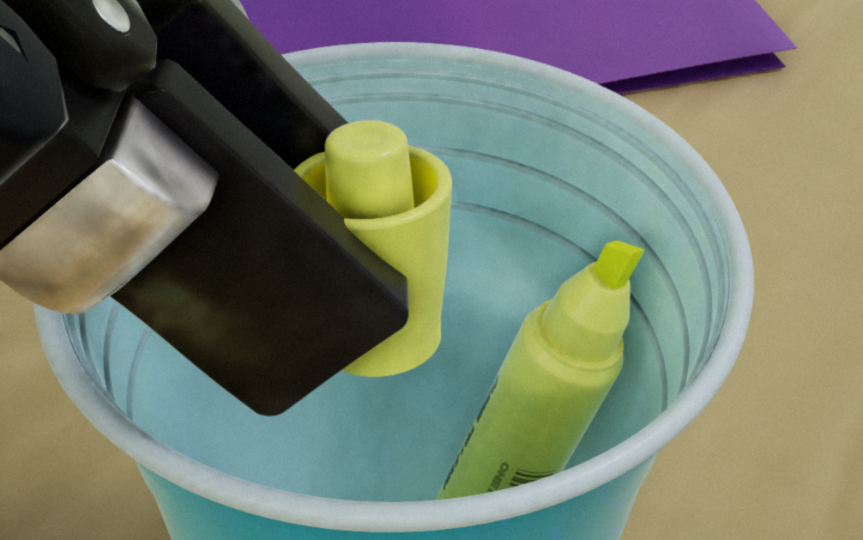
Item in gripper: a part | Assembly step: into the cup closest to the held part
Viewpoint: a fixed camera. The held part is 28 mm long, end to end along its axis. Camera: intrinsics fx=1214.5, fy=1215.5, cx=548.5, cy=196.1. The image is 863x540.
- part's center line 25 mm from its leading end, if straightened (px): (378, 178)
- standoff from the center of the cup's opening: 2.4 mm
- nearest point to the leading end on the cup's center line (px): (405, 213)
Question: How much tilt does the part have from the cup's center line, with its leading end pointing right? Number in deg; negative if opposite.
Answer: 2.6
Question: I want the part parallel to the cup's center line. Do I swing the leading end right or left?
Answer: left
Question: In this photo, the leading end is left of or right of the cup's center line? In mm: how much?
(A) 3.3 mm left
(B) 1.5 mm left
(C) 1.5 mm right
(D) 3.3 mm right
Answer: A
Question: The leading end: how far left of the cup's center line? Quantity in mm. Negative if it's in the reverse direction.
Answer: 3.3
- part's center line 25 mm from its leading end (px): (367, 159)
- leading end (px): (380, 337)
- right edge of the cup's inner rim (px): (728, 223)
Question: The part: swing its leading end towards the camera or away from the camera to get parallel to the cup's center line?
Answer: away
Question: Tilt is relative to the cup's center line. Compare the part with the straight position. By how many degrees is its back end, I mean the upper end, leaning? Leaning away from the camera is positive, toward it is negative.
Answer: +8.6°
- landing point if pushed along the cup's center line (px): (380, 351)
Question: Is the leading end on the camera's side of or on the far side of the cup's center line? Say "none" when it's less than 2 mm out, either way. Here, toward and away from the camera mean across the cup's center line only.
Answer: camera's side
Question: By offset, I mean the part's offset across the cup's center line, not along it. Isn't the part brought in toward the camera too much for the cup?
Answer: Yes
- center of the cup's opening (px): (405, 226)
